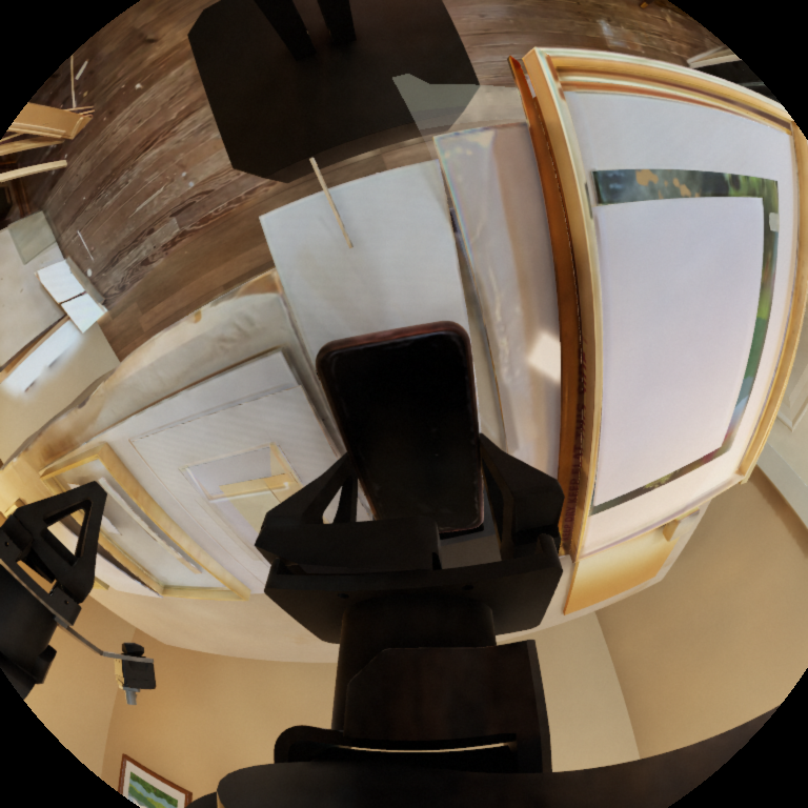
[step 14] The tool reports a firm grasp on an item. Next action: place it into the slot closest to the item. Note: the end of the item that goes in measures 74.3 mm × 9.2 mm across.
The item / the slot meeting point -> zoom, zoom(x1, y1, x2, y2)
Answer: zoom(240, 210, 610, 580)
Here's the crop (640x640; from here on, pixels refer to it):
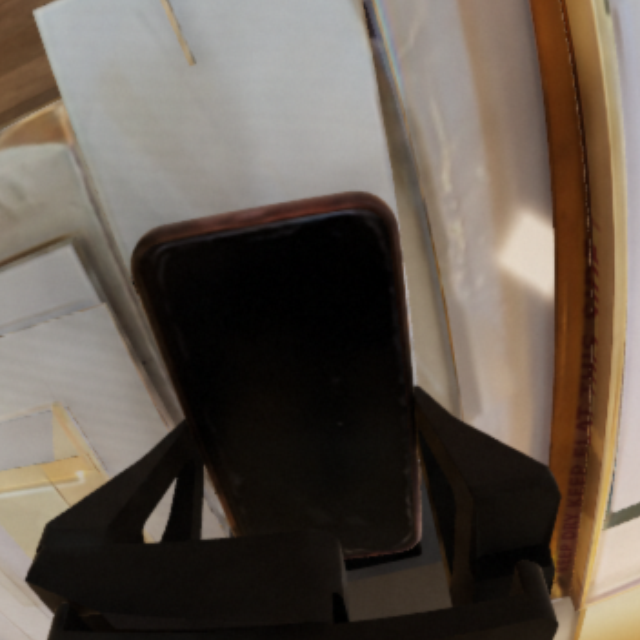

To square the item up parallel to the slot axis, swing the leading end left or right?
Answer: right

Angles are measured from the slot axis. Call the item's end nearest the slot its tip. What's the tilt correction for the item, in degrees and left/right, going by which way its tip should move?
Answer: 5° right

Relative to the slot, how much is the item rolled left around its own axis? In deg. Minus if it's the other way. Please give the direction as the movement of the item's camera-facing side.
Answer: 3

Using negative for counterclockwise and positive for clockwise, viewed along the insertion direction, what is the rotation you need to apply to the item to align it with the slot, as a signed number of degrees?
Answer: -3°

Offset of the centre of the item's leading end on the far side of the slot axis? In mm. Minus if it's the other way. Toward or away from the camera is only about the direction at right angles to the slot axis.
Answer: -8.8

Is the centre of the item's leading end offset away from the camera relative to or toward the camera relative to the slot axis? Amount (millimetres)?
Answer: toward, 8.8 mm
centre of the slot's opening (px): [338, 562]
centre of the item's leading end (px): [334, 553]
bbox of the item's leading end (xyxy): [261, 538, 407, 567]
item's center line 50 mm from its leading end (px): [315, 476]
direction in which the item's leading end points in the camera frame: [0.20, 0.82, 0.54]
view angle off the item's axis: 35°
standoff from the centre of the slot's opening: 20.1 mm
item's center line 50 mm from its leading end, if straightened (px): [304, 478]
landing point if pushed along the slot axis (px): [343, 577]
